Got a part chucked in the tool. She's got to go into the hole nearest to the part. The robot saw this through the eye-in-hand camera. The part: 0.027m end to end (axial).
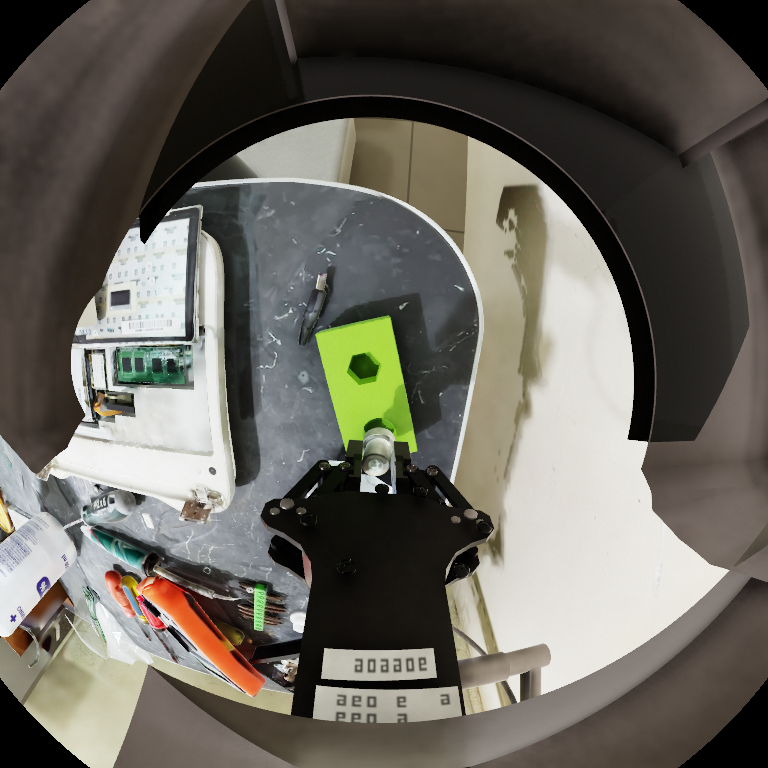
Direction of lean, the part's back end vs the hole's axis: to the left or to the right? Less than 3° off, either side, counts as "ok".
ok

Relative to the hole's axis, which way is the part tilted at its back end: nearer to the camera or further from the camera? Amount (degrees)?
10° further

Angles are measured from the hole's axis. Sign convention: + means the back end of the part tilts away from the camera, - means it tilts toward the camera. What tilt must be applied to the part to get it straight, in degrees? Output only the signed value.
-10

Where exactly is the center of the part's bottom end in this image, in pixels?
(379,441)

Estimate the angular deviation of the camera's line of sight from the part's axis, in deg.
34

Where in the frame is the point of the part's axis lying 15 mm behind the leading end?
(379,455)

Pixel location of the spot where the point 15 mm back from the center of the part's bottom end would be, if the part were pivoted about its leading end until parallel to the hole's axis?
(379,451)

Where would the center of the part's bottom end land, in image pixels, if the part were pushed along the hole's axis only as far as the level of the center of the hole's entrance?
(379,432)

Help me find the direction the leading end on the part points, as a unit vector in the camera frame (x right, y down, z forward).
[-0.01, -0.41, 0.91]

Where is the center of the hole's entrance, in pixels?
(379,434)

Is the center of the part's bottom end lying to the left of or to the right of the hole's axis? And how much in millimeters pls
0.3 mm left
